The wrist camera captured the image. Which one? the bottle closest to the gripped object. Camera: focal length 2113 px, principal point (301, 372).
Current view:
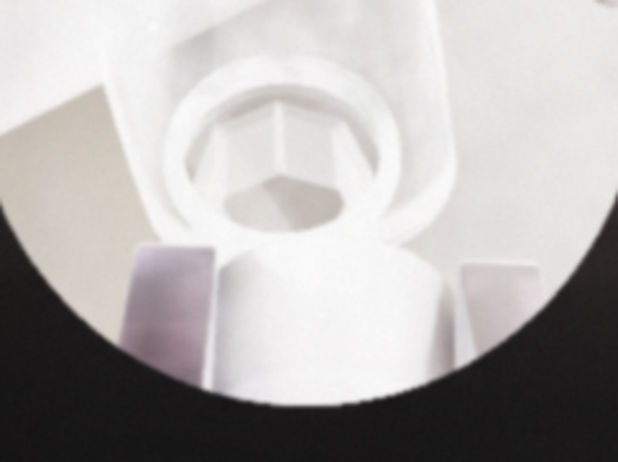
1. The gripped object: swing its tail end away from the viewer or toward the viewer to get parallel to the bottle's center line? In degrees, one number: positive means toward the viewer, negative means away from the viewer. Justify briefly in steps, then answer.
If it were straight, the gripped object would be seen about 38° from end-on
It's seen about 54° from end-on
Its tail end leans 54 - 38 = 16° away from the viewer, so its leading end points toward the viewer
=> 16
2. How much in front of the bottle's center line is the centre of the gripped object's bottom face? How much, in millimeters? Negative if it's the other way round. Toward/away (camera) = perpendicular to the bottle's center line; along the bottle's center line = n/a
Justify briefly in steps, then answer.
Leading end at (327, 313), bottle at (284, 239)
Gap along the axis ≈ 19.8 mm
Pushed straight on, it lands at (320, 187)
Its miss has a component of 50.6 px toward the viewer
Scale that way ≈ 8.46 px/mm
Offset = 50.6 / 8.46 = 6.0 mm
=> 6.0
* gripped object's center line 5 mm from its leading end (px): (327, 359)
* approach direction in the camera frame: [-0.02, -0.63, 0.77]
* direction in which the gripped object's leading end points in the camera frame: [0.01, -0.82, 0.57]
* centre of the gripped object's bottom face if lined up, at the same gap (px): (288, 367)
